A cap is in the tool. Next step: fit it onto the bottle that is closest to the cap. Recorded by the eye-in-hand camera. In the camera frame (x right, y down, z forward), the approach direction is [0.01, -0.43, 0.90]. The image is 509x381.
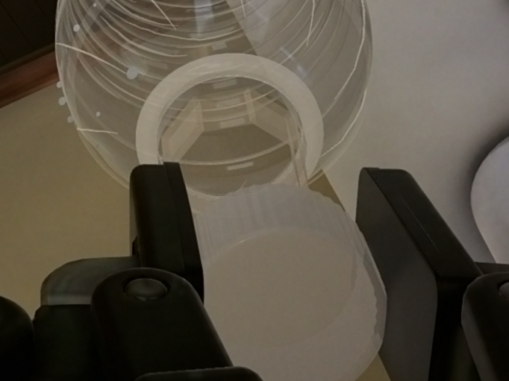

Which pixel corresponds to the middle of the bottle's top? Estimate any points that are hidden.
(236, 179)
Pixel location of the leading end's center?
(269, 272)
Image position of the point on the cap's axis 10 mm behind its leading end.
(280, 308)
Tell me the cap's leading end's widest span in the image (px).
200
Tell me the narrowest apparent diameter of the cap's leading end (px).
175
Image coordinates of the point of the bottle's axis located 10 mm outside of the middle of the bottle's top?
(243, 215)
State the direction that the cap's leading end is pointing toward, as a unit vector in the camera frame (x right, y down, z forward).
[0.00, -0.31, 0.95]
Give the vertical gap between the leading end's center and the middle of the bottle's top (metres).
0.019
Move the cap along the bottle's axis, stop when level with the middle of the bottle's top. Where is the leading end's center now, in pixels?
(255, 201)
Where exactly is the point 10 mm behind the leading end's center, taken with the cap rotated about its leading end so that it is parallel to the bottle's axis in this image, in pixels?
(278, 316)
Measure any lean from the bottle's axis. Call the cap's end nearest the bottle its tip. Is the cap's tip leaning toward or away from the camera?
It's leaning away from the camera.
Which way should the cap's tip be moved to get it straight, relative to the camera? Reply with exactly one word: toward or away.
toward
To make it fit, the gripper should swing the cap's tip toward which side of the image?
Right
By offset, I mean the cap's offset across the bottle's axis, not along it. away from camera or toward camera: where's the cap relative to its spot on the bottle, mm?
away from camera, 5 mm
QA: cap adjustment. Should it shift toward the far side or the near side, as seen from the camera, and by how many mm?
Near side, 5 mm
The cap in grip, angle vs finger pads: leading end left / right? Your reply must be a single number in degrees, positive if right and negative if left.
1
